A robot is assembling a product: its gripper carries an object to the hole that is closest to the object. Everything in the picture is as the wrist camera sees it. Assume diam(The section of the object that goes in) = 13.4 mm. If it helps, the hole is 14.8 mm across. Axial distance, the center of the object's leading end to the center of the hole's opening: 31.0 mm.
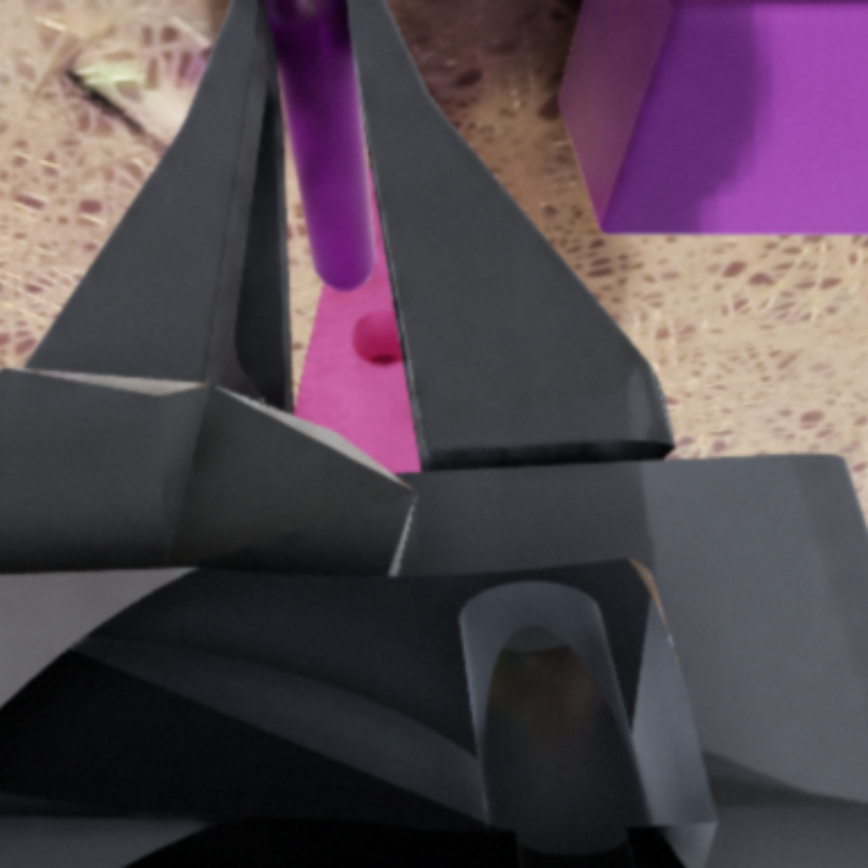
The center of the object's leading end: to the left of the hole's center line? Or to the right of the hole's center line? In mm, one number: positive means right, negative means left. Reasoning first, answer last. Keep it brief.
Leading end at (345, 268), hole at (382, 337)
Gap along the axis ≈ 31.0 mm
Pushed straight in, it lands at (356, 352)
Its miss has a component of 27.5 px left
Scale that way ≈ 4.36 px/mm
Offset = 27.5 / 4.36 = 6.3 mm
Answer: -6.3

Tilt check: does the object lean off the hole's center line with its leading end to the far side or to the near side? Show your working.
Leading end at (345, 268)
50 mm back along its center line: (321, 99)
If it were straight, that would be at (321, 88)
The difference has a component of 10.8 px to the near side
At about 3.83 px/mm, that's 10.8 / 3.83 = 2.8 mm
Its rear end leans asin(2.8 / 50) = 3° that way, so its leading end points to the far side
Answer: Far side

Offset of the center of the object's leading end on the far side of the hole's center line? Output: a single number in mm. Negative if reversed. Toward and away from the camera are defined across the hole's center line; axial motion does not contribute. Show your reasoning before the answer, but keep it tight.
Leading end at (345, 268), hole at (382, 337)
Gap along the axis ≈ 31.0 mm
Pushed straight in, it lands at (356, 352)
Its miss has a component of 13.1 px to the near side
Scale that way ≈ 3.73 px/mm
Offset = 13.1 / 3.73 = 3.5 mm
Answer: -3.5

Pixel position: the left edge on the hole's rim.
(350, 340)

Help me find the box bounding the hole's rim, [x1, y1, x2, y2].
[351, 310, 414, 365]

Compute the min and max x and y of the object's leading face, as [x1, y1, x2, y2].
[317, 245, 373, 292]

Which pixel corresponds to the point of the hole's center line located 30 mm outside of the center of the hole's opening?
(374, 255)

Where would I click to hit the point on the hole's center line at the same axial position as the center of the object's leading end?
(374, 252)
